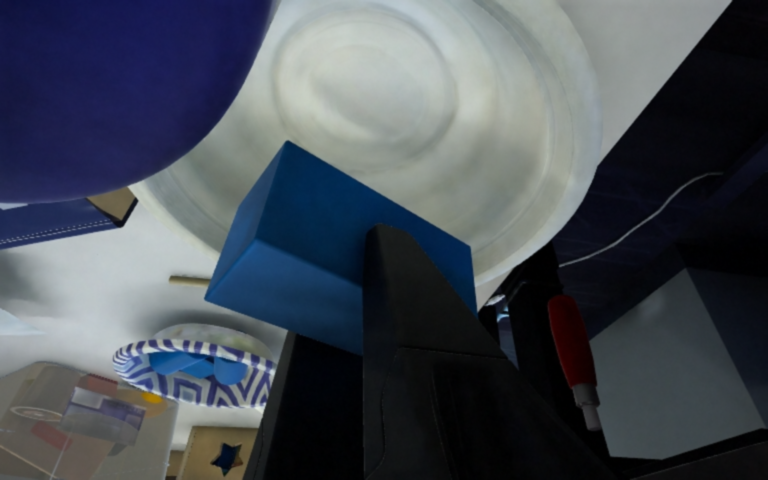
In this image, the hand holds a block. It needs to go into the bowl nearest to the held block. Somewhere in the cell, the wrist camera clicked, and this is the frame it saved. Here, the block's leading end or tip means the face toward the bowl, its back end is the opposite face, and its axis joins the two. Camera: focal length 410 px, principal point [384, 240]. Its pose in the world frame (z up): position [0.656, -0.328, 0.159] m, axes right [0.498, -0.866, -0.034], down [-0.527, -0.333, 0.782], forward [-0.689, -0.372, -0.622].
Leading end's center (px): [359, 226]
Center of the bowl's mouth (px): [352, 191]
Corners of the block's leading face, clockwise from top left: [287, 138], [471, 245], [407, 286], [238, 205]
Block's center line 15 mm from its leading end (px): [354, 270]
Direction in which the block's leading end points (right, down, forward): [0.05, -0.77, 0.63]
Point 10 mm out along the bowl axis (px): [350, 213]
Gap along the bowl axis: 25 mm
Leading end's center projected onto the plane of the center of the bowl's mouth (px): [364, 168]
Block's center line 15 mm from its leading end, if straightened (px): [355, 270]
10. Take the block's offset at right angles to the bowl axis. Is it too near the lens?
Yes
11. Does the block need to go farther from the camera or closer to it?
Farther from the camera, by 11 mm.
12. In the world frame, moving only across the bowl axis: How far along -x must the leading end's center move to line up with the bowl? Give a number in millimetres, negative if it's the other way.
11
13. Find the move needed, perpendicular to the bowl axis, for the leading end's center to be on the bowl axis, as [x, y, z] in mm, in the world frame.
[-11.4, -1.5, 0.0]
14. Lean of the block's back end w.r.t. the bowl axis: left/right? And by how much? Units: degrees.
1° left
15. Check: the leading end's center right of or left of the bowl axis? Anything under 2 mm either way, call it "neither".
Right
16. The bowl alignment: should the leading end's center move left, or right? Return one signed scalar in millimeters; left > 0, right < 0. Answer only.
3
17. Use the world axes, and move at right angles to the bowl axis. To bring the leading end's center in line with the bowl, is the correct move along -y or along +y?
-y
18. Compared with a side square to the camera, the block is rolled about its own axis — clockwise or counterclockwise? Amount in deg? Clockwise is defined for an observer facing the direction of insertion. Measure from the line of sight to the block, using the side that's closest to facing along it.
30° clockwise
